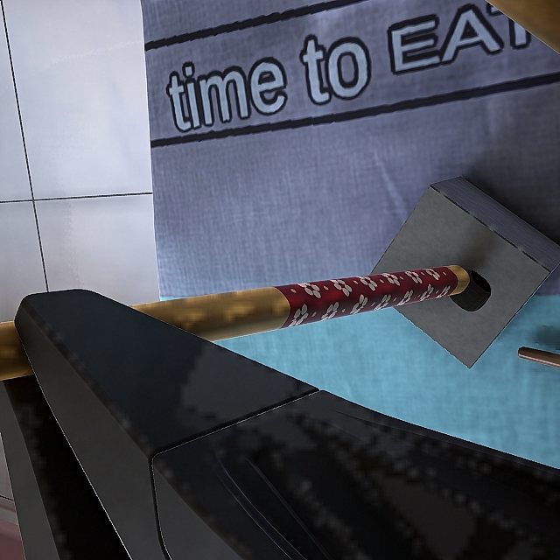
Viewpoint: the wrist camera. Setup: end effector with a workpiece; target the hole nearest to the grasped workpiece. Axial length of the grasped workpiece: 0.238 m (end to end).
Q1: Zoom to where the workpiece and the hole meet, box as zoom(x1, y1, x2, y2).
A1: zoom(400, 230, 510, 340)
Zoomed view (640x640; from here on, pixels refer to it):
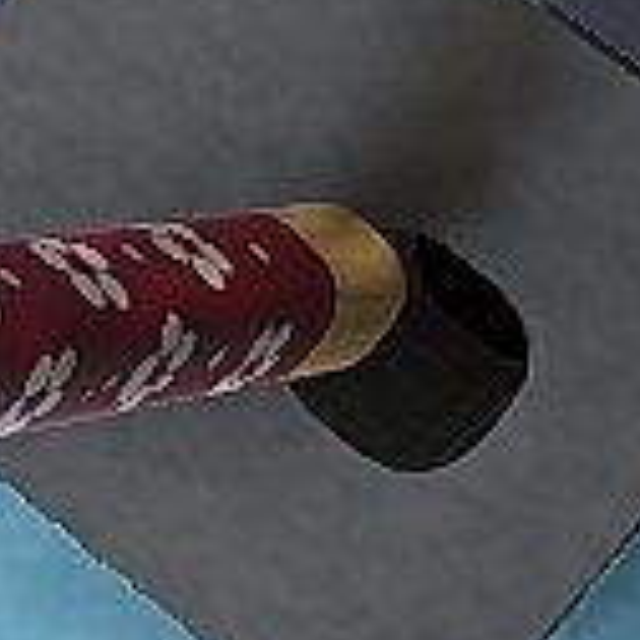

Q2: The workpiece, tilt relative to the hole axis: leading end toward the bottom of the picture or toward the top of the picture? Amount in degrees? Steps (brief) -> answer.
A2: Leading end at [336, 284]
20 mm back along its center line: [153, 313]
If it were straight, that would be at [208, 374]
The difference has a component of 51.0 px toward the top of the picture
At about 21.04 px/mm, that's 51.0 / 21.04 = 2.4 mm
Its tail end leans asin(2.4 / 20) = 7° that way, so its leading end points toward the bottom of the picture
=> 7° down

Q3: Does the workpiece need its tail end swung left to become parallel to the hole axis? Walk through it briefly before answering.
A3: Leading end at [336, 284]
20 mm back along its center line: [153, 313]
If it were straight, that would be at [208, 374]
The difference has a component of 61.4 px left
At about 21.29 px/mm, that's 61.4 / 21.29 = 2.9 mm
Its tail end leans asin(2.9 / 20) = 8° that way, so its leading end points right
=> No

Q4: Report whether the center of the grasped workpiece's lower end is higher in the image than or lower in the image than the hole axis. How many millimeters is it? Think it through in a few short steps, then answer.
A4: Leading end at [336, 284], hole at [402, 351]
Gap along the axis ≈ 3.2 mm
Pushed straight in, it lands at [354, 272]
Its miss has a component of 73.1 px toward the top of the picture
Scale that way ≈ 19.1 px/mm
Offset = 73.1 / 19.1 = 3.8 mm
=> 3.8 mm higher
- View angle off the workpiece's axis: 24°
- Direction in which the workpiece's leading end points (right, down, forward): [0.63, -0.07, 0.77]
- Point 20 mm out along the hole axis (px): [282, 446]
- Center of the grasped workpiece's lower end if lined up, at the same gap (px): [385, 365]
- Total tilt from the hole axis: 11°
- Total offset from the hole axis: 4.7 mm
